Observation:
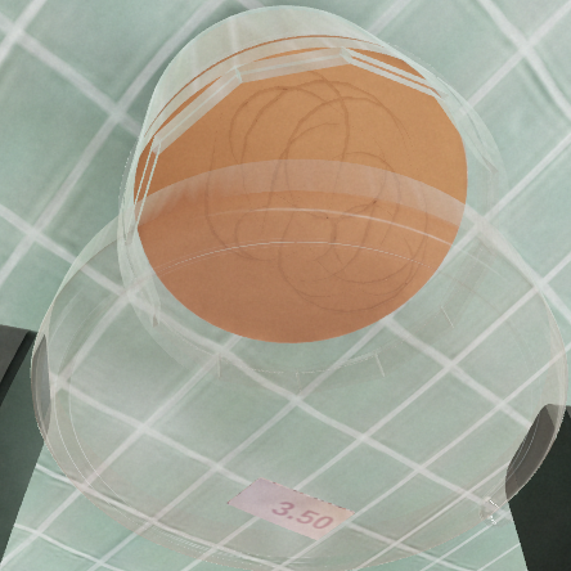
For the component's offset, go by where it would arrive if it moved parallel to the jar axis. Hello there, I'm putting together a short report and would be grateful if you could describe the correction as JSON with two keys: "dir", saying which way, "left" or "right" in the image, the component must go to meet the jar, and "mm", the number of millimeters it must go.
{"dir": "right", "mm": 11}
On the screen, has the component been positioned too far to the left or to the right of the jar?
It has been positioned too far to the left.
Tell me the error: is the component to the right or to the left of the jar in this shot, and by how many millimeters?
To the left, 11 millimeters
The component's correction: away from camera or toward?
Toward the camera.
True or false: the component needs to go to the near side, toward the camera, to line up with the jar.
True
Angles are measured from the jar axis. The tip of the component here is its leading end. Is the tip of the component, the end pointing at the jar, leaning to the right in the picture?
Yes
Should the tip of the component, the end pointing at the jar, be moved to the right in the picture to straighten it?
No
